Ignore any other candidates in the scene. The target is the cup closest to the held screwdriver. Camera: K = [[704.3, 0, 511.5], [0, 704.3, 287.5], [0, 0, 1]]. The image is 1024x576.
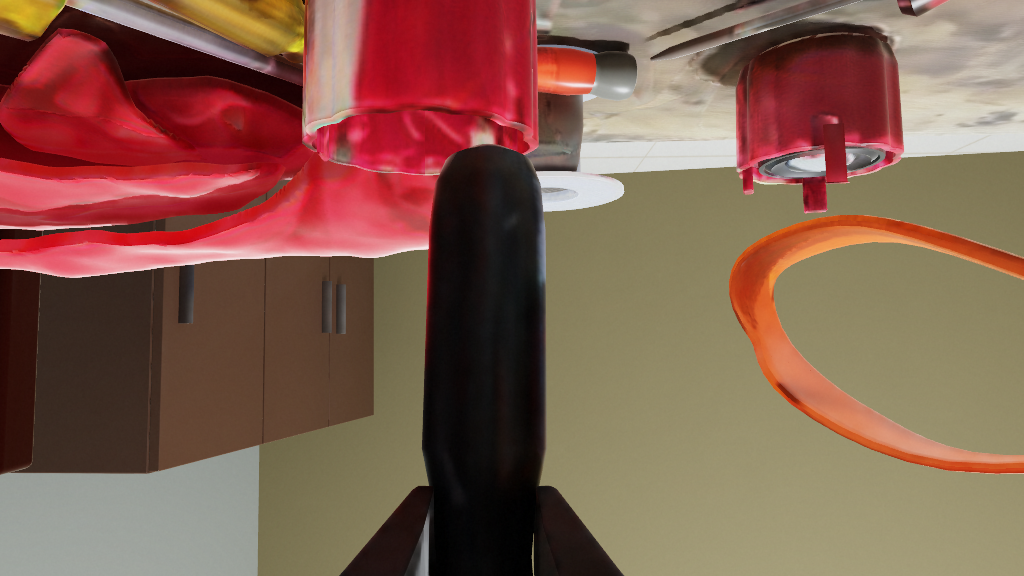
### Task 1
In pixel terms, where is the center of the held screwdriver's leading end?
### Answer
[488, 155]

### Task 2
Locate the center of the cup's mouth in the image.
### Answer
[423, 146]

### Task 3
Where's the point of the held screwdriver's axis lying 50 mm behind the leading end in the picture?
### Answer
[486, 430]

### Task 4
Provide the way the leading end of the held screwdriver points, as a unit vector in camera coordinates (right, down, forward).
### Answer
[0.00, -0.96, 0.29]

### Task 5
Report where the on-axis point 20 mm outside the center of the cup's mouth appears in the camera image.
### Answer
[423, 237]

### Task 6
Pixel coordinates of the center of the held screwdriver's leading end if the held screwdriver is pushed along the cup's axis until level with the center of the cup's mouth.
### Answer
[487, 110]

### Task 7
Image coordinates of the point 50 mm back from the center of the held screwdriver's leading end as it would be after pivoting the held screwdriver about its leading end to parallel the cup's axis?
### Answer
[493, 429]

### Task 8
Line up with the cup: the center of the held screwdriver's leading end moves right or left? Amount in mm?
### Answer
Left, 13 mm

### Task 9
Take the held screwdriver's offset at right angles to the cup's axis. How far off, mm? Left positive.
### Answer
-13 mm

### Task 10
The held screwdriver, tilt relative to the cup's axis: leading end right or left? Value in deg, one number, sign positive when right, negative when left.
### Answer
2

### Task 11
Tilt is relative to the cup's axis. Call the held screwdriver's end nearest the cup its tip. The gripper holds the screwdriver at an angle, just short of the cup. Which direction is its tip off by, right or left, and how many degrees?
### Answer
Right, 2 degrees

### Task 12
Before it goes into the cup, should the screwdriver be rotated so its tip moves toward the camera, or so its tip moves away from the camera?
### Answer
It should be rotated so its tip moves toward the camera.

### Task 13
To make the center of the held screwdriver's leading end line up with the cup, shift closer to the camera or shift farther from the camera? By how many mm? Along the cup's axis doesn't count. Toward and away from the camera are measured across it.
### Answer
Farther, 23 mm

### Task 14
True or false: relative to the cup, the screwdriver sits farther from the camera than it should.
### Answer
False

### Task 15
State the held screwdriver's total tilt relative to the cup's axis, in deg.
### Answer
11°
